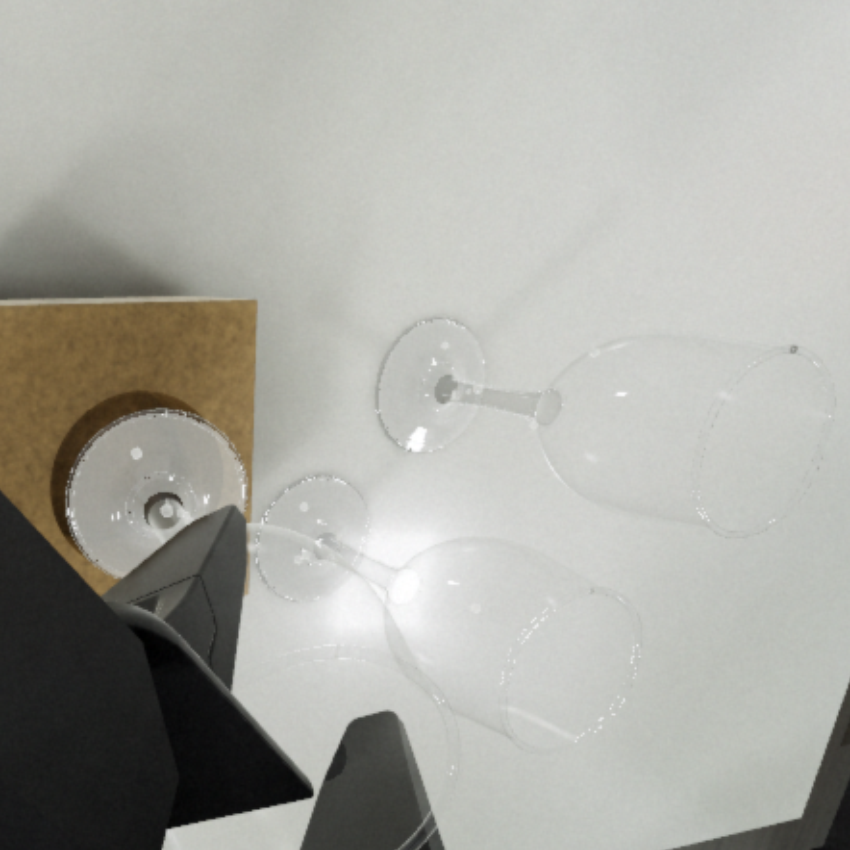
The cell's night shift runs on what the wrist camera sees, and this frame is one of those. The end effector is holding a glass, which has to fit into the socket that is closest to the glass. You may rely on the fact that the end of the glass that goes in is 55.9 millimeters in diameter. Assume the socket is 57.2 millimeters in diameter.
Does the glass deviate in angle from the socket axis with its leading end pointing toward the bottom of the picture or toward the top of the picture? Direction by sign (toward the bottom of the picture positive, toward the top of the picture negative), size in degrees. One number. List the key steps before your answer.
Leading end at (157, 498)
50 mm back along its center line: (190, 564)
If it were straight, that would be at (229, 544)
The difference has a component of 16.8 px toward the bottom of the picture
At about 3.78 px/mm, that's 16.8 / 3.78 = 4.4 mm
Its rear end leans asin(4.4 / 50) = 5° that way, so its leading end points toward the top of the picture
Answer: -5
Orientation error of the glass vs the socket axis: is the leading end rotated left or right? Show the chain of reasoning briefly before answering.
Leading end at (157, 498)
50 mm back along its center line: (190, 564)
If it were straight, that would be at (229, 544)
The difference has a component of 37.2 px left
At about 3.64 px/mm, that's 37.2 / 3.64 = 10.2 mm
Its rear end leans asin(10.2 / 50) = 12° that way, so its leading end points right
Answer: Right
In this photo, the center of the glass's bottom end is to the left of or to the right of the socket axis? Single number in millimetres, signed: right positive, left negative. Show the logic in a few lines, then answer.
Leading end at (157, 498), socket at (140, 484)
Gap along the axis ≈ 9.0 mm
Pushed straight in, it lands at (146, 492)
Its miss has a component of 6.4 px right
Scale that way ≈ 3.01 px/mm
Offset = 6.4 / 3.01 = 2.1 mm
Answer: 2.1
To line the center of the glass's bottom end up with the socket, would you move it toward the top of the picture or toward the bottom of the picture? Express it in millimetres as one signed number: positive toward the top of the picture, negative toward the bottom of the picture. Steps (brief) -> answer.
Leading end at (157, 498), socket at (140, 484)
Gap along the axis ≈ 9.0 mm
Pushed straight in, it lands at (146, 492)
Its miss has a component of 8.3 px toward the bottom of the picture
Scale that way ≈ 3.13 px/mm
Offset = 8.3 / 3.13 = 2.7 mm
Answer: 2.7
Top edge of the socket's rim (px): (139, 390)
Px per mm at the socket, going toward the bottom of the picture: 3.1
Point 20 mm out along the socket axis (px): (164, 499)
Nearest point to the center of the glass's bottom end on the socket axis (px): (150, 490)
